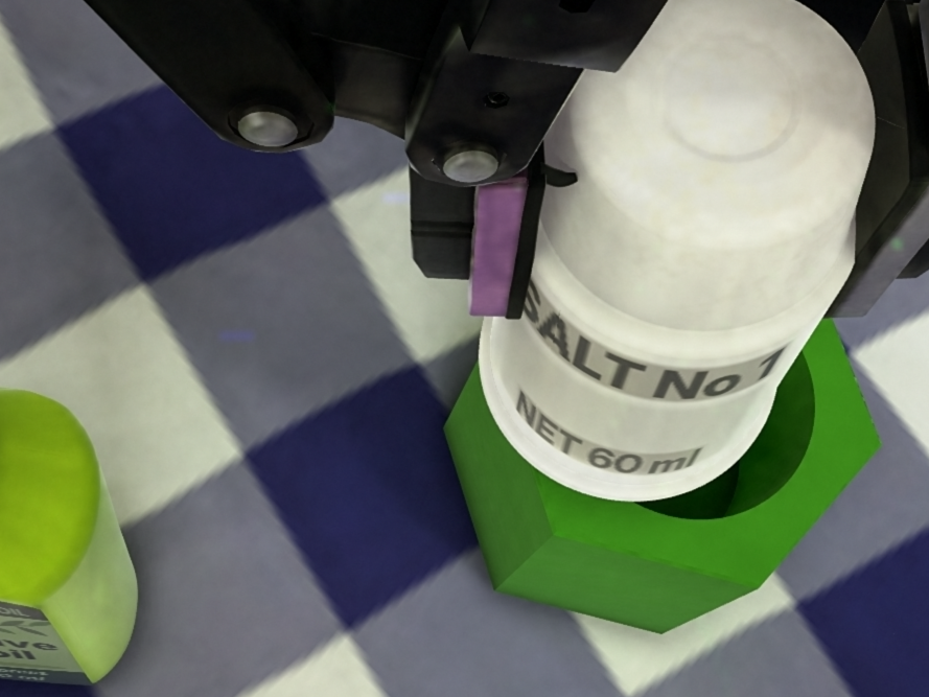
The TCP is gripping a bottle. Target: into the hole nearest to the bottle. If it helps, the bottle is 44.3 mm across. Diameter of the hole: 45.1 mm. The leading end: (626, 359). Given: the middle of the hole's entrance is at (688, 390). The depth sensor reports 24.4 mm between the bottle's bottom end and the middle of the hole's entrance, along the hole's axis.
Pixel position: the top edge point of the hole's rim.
(681, 268)
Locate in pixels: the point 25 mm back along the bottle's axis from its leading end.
(653, 288)
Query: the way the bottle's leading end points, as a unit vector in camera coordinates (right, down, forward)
[0.00, 0.30, 0.95]
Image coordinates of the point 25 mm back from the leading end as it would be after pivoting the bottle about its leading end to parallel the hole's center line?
(680, 294)
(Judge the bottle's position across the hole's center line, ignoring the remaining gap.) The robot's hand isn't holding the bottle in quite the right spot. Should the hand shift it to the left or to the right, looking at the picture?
It should shift it to the right.
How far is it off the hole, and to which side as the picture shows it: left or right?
18.1 mm to the left
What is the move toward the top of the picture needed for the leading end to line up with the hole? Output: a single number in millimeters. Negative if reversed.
4.2
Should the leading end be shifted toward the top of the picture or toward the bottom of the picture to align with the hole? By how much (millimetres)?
up, 4.2 mm
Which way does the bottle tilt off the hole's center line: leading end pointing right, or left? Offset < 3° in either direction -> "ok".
right
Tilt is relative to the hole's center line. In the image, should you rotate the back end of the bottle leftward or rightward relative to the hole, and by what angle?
Rightward, 8°
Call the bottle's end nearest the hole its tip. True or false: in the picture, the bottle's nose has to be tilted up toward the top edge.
True
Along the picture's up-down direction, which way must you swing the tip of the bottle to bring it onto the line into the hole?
Upward
